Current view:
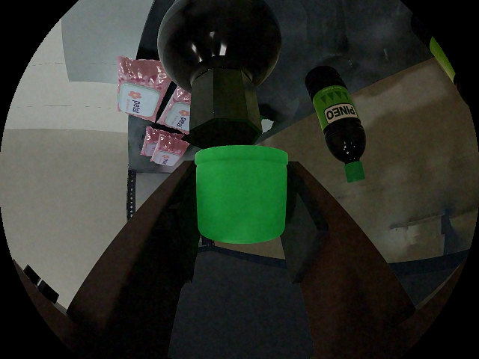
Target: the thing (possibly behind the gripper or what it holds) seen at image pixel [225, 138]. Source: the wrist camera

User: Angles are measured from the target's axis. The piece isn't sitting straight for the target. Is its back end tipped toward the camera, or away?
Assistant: Away
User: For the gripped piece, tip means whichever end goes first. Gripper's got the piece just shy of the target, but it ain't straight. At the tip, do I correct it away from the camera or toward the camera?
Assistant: Away
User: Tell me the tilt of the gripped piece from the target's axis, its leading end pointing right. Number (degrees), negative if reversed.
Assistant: 5
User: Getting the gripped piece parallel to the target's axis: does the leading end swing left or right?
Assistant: left
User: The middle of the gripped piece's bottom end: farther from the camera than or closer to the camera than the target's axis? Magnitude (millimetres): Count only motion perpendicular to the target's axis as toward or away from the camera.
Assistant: 2 mm farther
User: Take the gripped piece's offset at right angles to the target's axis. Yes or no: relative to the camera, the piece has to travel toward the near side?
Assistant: Yes
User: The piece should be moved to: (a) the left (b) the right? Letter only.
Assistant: a
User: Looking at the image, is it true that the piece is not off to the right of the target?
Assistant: No
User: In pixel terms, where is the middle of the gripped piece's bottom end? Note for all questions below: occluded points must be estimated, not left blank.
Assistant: [241, 155]
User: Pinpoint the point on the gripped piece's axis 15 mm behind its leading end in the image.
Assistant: [241, 201]
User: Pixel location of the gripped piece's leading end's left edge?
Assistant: [196, 156]
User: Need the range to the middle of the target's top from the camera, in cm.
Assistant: 5.5 cm
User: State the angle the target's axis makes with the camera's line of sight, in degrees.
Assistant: 63
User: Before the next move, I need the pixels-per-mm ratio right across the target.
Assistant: 3.0
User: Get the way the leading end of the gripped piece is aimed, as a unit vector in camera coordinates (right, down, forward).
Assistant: [0.00, -1.00, 0.03]
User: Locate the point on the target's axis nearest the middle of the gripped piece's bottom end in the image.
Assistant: [226, 154]
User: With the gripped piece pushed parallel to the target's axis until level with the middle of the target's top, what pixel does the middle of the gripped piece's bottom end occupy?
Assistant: [239, 139]
